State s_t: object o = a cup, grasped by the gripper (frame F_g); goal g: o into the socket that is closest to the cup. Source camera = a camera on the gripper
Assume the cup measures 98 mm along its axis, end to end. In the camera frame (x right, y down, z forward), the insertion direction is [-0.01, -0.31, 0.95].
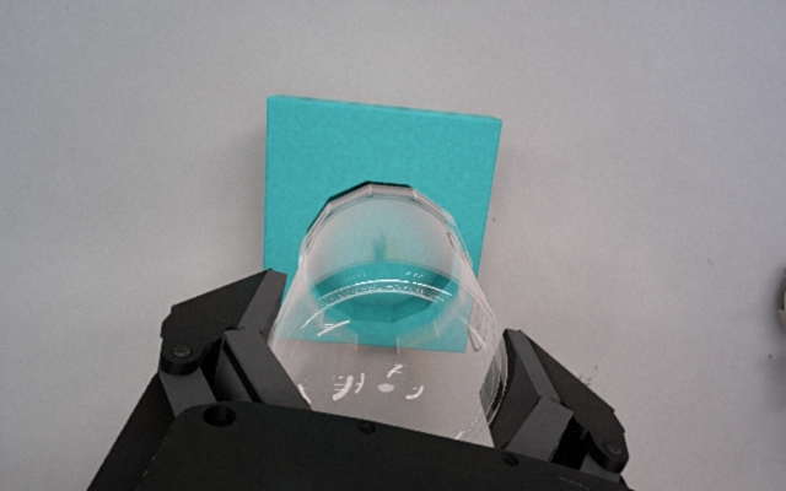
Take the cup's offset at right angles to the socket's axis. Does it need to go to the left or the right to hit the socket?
left
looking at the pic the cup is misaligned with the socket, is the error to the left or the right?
to the right
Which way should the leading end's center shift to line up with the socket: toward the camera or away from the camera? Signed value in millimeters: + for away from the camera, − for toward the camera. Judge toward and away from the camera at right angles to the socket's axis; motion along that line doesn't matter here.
3.4
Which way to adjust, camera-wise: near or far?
Far.
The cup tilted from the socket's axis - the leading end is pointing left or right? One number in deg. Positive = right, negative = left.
0
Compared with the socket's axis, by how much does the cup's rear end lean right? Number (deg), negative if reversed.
0
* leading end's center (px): [384, 265]
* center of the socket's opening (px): [379, 255]
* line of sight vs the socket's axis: 19°
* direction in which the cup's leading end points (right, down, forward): [-0.02, -0.31, 0.95]
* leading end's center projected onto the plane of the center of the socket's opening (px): [384, 249]
